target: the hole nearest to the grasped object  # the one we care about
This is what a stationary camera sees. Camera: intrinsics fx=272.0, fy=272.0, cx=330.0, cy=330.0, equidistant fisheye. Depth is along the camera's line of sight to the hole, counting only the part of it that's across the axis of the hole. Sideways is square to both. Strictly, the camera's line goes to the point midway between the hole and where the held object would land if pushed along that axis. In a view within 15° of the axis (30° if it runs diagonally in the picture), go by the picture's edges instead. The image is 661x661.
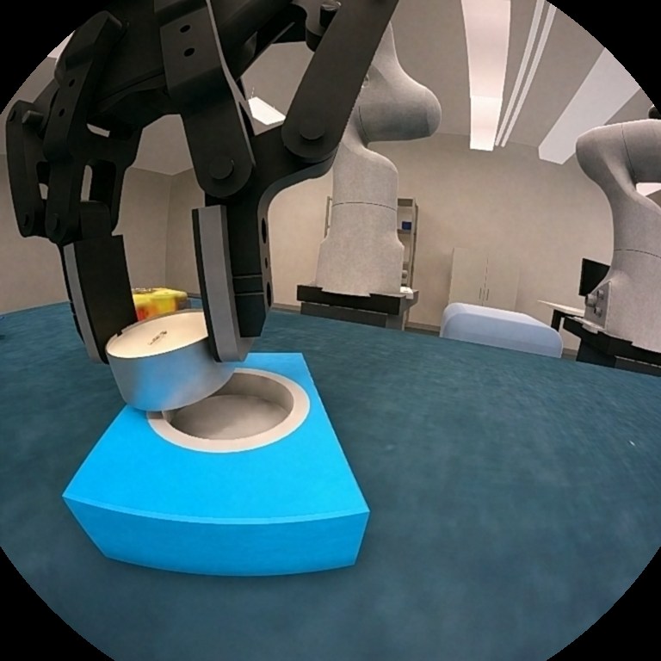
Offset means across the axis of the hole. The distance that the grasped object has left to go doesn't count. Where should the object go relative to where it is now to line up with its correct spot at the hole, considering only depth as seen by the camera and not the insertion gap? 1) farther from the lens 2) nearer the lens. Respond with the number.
2
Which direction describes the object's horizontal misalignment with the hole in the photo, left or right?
Left
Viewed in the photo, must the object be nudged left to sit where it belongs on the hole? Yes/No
No
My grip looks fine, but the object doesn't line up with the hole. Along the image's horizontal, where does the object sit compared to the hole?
To the left of it.
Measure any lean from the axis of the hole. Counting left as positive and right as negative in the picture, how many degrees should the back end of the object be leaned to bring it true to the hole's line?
-9°
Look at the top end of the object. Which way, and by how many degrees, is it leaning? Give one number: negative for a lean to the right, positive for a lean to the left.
+9°
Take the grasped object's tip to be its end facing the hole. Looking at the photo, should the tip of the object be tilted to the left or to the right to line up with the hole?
To the left.
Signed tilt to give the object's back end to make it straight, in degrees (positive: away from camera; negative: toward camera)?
+4°
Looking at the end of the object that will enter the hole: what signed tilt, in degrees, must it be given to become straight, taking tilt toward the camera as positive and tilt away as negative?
4°
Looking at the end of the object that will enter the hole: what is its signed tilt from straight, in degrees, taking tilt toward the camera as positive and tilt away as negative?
-4°
